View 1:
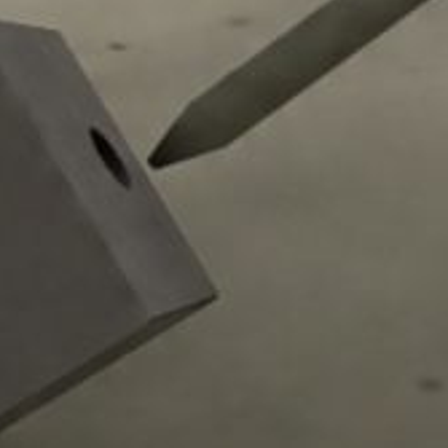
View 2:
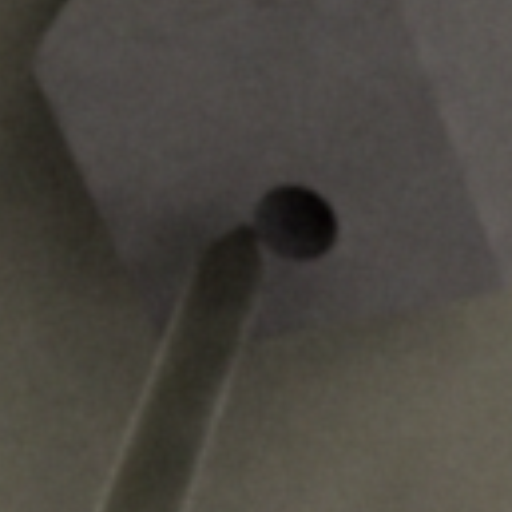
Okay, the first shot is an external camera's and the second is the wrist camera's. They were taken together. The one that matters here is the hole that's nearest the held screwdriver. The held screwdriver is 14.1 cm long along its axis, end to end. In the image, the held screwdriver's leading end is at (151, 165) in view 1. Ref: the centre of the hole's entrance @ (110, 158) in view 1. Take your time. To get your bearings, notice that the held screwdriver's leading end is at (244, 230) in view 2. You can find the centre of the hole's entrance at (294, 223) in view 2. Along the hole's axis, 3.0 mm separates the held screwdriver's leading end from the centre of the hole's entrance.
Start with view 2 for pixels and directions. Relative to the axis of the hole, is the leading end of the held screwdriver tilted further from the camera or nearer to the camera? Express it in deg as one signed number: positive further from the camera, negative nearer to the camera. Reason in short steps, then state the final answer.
If it were straight, the held screwdriver would be seen about 35° from end-on
It's seen about 31° from end-on
Its tail end leans 35 - 31 = 4° nearer to the camera, so its leading end points further from the camera
Answer: 4

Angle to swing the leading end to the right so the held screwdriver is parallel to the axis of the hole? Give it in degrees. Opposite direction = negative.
2

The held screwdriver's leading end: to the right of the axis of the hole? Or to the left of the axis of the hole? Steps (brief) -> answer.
Leading end at (244, 230), hole at (294, 223)
Gap along the axis ≈ 3.0 mm
Pushed straight in, it lands at (255, 208)
Its miss has a component of 42.5 px to the left
Scale that way ≈ 13.83 px/mm
Offset = 42.5 / 13.83 = 3.1 mm
Answer: Left
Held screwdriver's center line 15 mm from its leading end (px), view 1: (296, 60)
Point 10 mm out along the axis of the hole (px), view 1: (212, 96)
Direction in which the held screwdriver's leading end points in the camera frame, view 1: [-0.81, 0.59, -0.01]
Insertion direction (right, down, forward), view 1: [-0.85, 0.52, -0.03]
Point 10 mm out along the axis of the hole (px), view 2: (262, 298)
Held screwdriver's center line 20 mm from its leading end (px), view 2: (190, 379)
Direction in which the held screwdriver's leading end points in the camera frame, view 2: [0.23, -0.58, 0.78]
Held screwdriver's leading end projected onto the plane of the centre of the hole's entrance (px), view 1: (120, 183)

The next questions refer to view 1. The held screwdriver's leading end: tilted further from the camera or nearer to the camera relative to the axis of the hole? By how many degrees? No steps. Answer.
1° further
